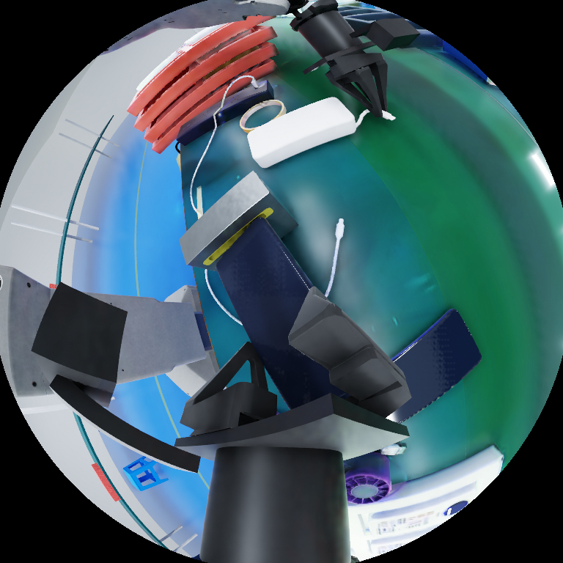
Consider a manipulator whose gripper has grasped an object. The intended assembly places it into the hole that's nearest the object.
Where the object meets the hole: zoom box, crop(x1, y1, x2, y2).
crop(150, 190, 400, 440)
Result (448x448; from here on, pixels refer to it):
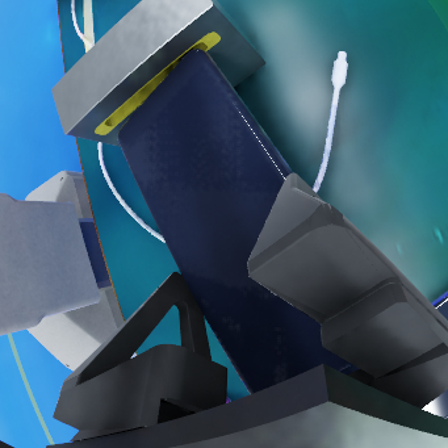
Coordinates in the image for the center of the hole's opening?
[152, 86]
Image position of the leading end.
[156, 92]
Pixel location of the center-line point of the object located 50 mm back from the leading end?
[195, 163]
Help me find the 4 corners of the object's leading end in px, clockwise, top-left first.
[192, 45], [201, 51], [126, 133], [115, 131]
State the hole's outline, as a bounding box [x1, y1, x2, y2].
[105, 43, 206, 125]
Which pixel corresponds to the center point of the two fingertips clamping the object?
[236, 238]
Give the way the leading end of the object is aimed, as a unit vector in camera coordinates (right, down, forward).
[-0.49, -0.78, 0.39]
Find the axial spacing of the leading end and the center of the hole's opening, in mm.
2.7 mm
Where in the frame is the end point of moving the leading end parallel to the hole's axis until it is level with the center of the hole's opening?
[154, 89]
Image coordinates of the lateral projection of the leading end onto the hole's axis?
[154, 90]
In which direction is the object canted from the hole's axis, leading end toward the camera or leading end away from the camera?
Away
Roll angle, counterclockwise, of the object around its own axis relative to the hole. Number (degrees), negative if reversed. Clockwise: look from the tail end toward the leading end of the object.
7
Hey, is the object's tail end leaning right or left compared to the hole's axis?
Right
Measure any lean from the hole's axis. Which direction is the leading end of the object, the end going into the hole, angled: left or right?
left
